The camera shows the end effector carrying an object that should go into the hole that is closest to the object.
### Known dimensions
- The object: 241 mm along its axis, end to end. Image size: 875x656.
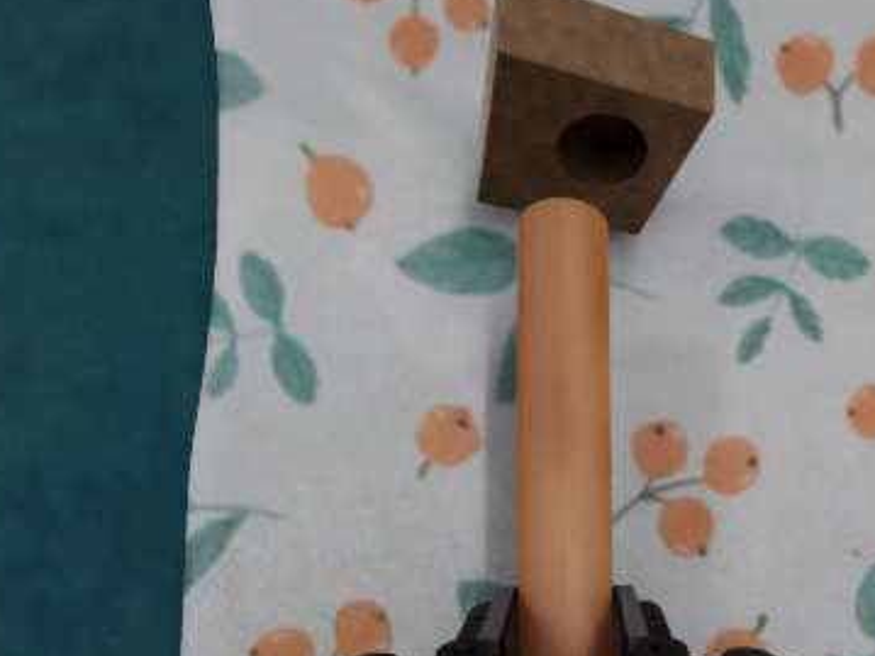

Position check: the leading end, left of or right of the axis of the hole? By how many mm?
11.5 mm left

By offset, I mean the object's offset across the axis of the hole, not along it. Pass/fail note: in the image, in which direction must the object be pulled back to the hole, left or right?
Right

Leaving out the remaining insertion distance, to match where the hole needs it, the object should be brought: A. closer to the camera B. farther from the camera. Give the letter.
B

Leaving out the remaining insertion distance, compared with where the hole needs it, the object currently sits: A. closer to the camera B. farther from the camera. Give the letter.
A

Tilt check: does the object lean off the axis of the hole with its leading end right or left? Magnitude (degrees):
1° left

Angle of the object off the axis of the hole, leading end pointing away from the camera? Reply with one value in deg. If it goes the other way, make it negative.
0

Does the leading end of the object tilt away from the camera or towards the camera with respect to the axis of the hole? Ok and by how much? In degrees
0°
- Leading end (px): (563, 226)
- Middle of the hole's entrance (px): (602, 152)
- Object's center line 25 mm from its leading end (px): (563, 310)
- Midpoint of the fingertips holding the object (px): (566, 624)
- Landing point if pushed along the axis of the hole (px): (563, 143)
